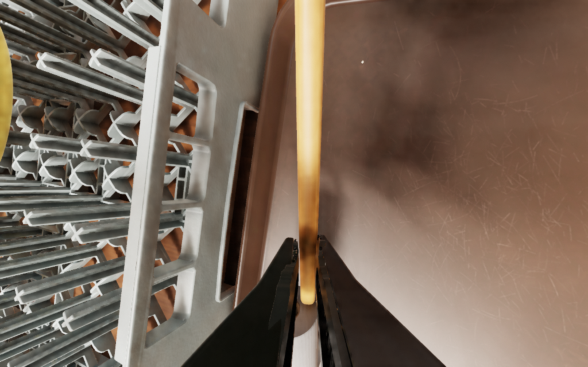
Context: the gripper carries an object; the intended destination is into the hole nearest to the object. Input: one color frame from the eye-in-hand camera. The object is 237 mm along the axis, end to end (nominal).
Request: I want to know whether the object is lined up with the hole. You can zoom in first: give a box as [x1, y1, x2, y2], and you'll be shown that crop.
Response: [240, 250, 340, 350]
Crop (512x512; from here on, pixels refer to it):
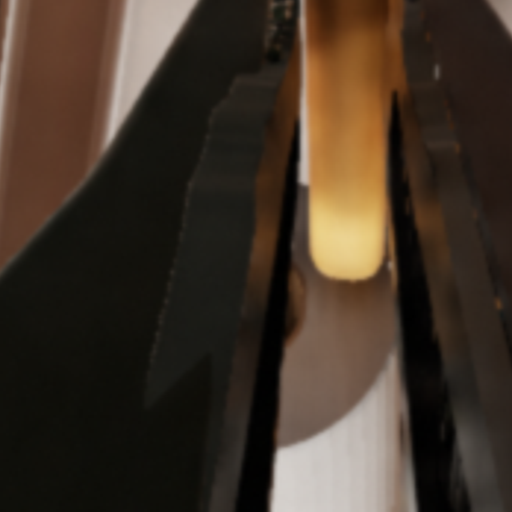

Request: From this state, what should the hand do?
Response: Move the object 9 mm to the left and 4 mm toward the viewer. Then push it straight in.

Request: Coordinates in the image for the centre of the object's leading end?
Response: (347, 251)

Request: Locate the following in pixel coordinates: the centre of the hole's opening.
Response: (250, 301)

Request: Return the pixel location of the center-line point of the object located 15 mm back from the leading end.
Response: (348, 146)

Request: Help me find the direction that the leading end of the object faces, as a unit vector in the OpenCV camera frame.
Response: [0.02, 0.86, 0.51]

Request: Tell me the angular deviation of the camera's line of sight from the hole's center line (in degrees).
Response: 33.6

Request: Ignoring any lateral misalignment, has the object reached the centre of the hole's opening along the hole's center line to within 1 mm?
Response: yes

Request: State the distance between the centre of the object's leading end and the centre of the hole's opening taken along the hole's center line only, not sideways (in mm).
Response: 0

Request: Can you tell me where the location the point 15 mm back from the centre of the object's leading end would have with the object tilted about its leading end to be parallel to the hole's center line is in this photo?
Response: (344, 144)

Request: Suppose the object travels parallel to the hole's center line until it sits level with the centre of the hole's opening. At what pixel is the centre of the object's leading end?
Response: (347, 251)
